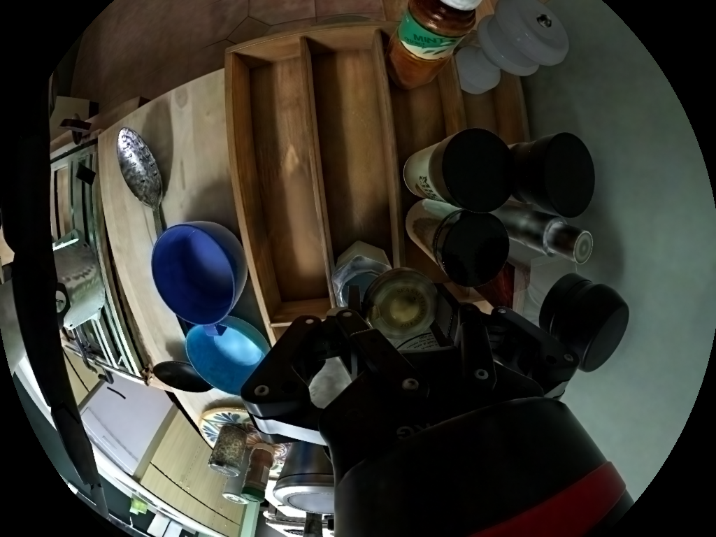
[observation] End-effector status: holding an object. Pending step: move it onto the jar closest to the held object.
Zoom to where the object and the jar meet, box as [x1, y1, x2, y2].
[270, 150, 500, 380]
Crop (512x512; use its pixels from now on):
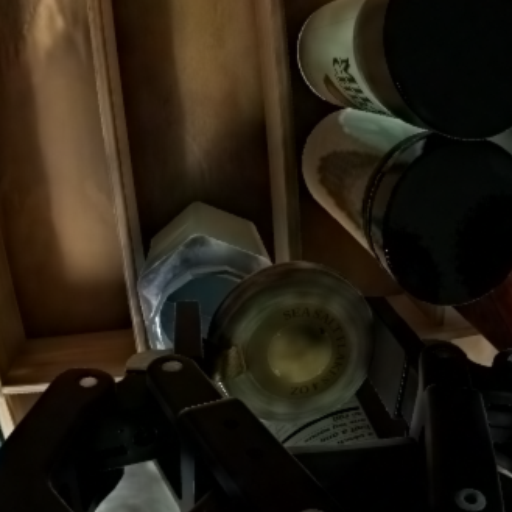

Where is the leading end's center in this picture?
(291, 343)

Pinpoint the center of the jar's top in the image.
(215, 333)

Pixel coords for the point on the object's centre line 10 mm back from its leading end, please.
(298, 357)

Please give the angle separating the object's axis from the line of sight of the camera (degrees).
27

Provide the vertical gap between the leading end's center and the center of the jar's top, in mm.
20

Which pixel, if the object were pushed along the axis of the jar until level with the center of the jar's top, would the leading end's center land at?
(279, 314)

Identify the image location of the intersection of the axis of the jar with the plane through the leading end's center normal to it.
(220, 363)

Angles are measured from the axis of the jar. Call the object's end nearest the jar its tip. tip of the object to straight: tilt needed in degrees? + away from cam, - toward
-3°

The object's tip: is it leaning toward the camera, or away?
away

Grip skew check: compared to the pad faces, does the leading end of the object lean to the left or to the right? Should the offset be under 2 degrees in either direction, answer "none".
none
